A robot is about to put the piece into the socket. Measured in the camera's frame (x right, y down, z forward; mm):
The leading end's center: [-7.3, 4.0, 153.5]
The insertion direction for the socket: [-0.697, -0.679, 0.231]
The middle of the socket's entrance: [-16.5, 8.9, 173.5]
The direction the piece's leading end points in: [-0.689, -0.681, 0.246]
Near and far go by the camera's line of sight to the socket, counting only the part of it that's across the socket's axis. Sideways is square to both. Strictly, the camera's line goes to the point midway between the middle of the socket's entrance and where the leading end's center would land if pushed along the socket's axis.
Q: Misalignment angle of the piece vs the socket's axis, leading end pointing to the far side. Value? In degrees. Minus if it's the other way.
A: +1
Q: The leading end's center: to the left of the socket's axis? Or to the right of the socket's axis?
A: right
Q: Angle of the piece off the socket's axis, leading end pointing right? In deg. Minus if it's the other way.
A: 0
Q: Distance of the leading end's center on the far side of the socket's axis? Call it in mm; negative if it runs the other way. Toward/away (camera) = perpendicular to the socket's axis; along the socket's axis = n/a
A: -19
